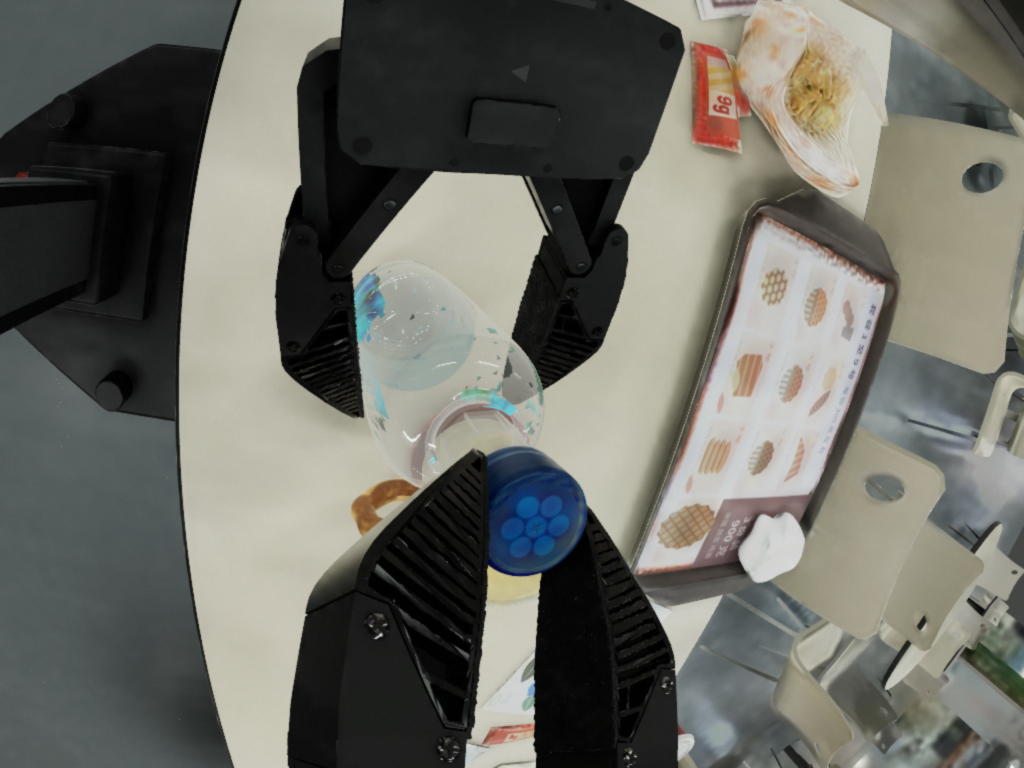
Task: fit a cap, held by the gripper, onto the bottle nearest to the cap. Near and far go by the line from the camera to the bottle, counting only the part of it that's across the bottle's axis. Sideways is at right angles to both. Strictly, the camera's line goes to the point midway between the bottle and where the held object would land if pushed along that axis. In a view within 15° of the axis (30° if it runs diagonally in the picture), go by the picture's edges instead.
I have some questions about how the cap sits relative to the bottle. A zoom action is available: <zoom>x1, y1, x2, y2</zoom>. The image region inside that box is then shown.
<zoom>390, 370, 610, 590</zoom>
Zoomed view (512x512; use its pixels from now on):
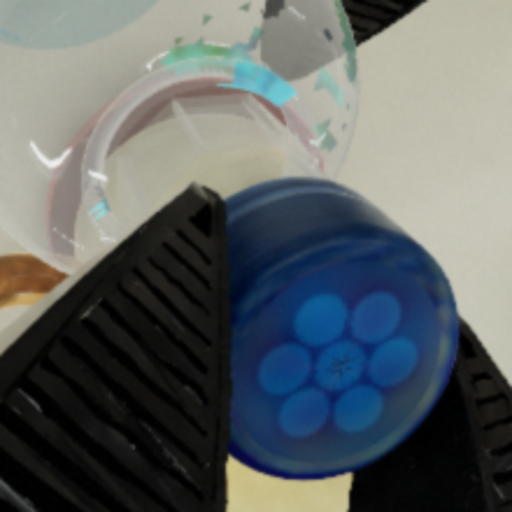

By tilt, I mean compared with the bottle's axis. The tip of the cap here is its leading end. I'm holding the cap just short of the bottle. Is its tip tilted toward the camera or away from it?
Away from the camera.

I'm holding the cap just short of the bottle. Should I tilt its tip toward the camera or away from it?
Toward the camera.

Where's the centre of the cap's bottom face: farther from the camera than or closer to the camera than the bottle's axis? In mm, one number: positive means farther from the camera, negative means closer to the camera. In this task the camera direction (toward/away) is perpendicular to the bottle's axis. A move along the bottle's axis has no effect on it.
+5.4
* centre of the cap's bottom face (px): [280, 301]
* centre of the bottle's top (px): [236, 228]
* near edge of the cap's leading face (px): [217, 200]
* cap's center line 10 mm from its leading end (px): [314, 338]
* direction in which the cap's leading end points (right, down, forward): [-0.38, -0.22, 0.90]
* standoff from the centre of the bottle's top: 9.5 mm
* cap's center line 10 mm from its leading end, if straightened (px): [309, 349]
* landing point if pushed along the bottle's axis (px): [255, 259]
